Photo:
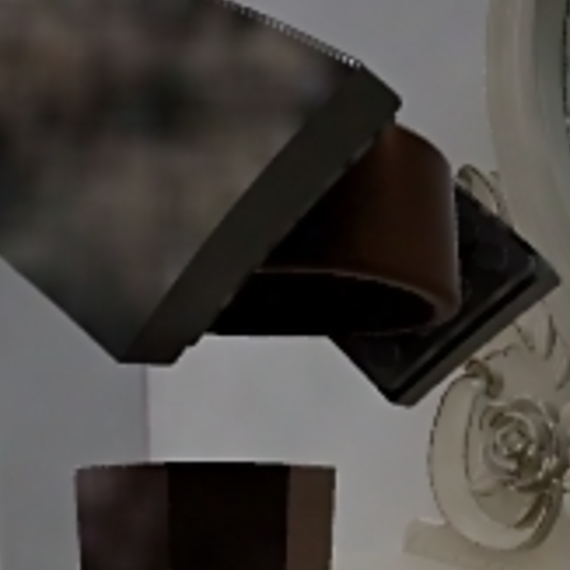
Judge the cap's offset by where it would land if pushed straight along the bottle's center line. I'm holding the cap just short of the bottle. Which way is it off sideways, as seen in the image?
Right.

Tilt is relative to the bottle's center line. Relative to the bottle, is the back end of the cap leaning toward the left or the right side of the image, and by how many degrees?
Toward the left side, 2 degrees
